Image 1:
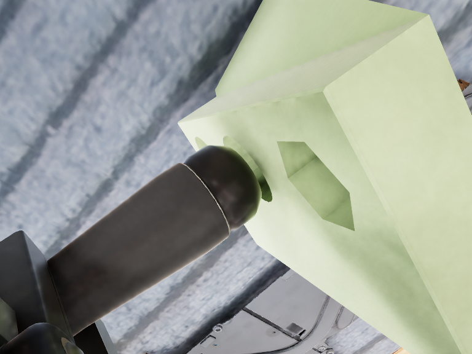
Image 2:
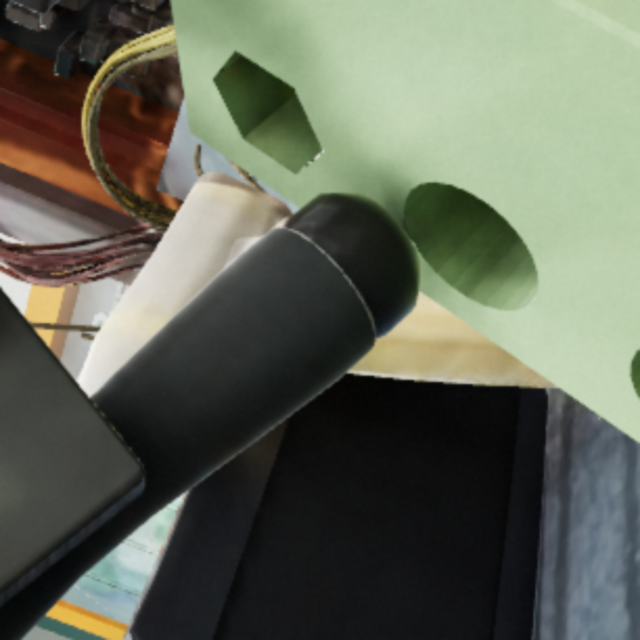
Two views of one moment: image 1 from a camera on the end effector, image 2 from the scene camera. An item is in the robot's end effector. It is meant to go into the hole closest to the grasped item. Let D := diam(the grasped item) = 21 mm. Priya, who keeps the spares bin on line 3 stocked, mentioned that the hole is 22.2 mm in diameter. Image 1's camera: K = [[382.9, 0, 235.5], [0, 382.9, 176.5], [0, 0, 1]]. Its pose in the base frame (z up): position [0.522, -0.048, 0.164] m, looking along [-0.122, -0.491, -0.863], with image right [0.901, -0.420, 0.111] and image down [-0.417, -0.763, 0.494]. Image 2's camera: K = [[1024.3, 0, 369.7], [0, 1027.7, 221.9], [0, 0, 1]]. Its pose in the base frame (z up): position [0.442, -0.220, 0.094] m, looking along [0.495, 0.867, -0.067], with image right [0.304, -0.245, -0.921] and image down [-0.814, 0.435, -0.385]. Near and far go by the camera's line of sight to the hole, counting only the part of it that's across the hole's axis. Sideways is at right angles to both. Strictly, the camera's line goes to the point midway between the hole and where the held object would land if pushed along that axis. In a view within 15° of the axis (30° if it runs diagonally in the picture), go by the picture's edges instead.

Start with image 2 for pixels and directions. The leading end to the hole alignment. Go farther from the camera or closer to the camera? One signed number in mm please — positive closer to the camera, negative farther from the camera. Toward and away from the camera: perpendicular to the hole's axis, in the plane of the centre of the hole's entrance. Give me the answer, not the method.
6.5
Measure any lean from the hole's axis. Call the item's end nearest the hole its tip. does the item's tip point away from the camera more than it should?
no
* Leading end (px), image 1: (245, 170)
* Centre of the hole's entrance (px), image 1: (246, 169)
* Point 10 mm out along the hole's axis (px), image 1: (217, 190)
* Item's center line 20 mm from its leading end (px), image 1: (178, 216)
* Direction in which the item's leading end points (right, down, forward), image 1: [0.78, -0.54, 0.32]
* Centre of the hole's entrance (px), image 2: (468, 248)
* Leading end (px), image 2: (388, 233)
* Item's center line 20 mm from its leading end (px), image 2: (283, 321)
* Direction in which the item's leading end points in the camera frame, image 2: [0.71, -0.58, 0.41]
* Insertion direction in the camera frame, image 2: [0.62, -0.61, 0.48]
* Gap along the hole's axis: 3.3 mm
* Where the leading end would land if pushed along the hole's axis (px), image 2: (403, 218)
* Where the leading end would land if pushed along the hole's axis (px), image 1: (255, 162)
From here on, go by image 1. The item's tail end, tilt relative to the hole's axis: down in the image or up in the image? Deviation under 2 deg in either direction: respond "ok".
ok
